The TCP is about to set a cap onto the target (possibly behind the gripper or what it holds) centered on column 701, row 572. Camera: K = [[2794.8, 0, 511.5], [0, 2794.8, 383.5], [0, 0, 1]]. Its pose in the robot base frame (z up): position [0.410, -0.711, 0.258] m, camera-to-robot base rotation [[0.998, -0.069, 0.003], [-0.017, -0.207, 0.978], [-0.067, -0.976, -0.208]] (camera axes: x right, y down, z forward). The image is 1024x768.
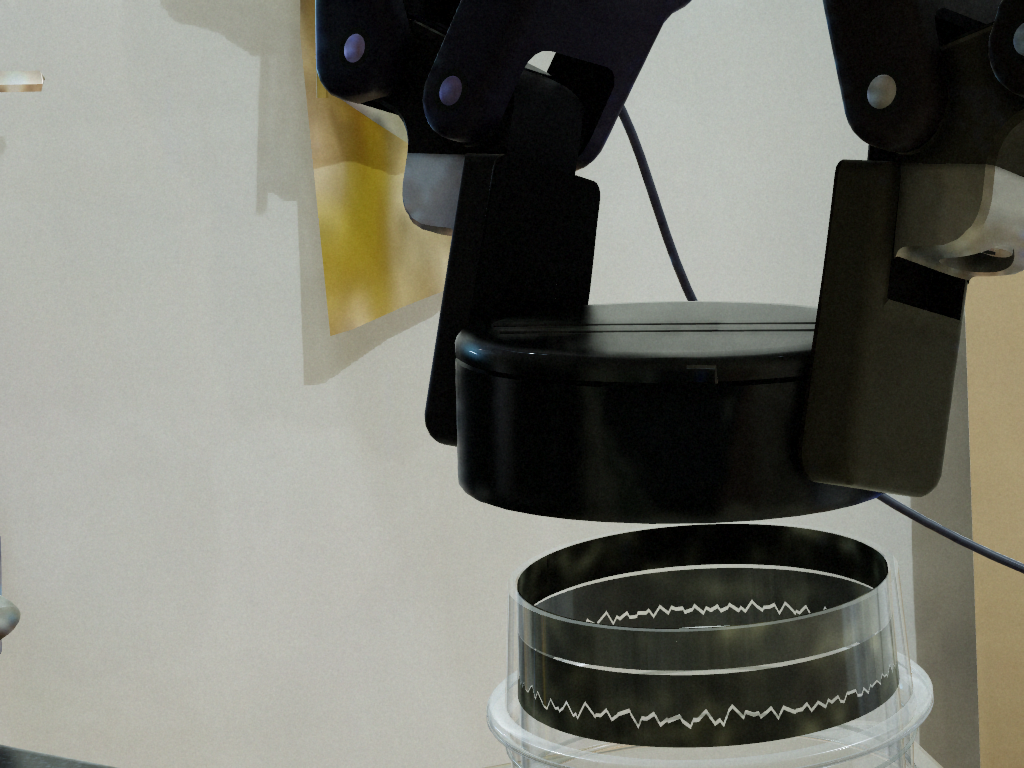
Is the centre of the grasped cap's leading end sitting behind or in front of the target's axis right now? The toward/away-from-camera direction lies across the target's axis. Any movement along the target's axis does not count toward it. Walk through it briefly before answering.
Bottom at (676, 480), target at (701, 572)
Gap along the axis ≈ 10.7 mm
Pushed straight on, it lands at (681, 563)
Its miss has a component of 10.8 px away from the viewer
Scale that way ≈ 2.21 px/mm
Offset = 10.8 / 2.21 = 4.9 mm
So: behind
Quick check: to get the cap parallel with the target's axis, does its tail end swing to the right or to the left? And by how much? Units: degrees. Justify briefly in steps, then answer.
Bottom at (676, 480)
10 mm back along its center line: (676, 401)
If it were straight, that would be at (672, 402)
The difference has a component of 3.5 px to the right
At about 8.06 px/mm, that's 3.5 / 8.06 = 0.4 mm
Its tail end leans asin(0.4 / 10) = 2° that way, so its bottom points to the left
So: left, 2°
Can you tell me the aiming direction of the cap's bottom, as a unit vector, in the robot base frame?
[-0.05, -0.06, -1.00]
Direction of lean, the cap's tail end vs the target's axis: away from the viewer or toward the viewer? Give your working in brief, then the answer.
Bottom at (676, 480)
10 mm back along its center line: (676, 401)
If it were straight, that would be at (672, 402)
The difference has a component of 1.0 px away from the viewer
At about 1.75 px/mm, that's 1.0 / 1.75 = 0.6 mm
Its tail end leans asin(0.6 / 10) = 3° that way, so its bottom points toward the viewer
So: away
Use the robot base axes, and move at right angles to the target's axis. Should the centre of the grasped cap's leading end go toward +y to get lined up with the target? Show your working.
Move to the right ≈ 2.5 mm, along [1.00, -0.06, 0.00]
Move away from the viewer ≈ -4.9 mm, along [0.06, 1.00, 0.00]
y: 2.5 × -0.06 + -4.9 × 1.0 = -5.1 mm
So: no
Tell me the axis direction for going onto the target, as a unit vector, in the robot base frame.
[0.00, 0.00, -1.00]
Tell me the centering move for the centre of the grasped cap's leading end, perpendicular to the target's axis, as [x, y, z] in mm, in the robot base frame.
[2.1, -5.0, 0.0]
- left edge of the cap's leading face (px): (458, 482)
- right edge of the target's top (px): (900, 562)
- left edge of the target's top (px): (504, 582)
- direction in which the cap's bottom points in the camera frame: [0.02, 0.99, 0.15]
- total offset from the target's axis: 5.5 mm
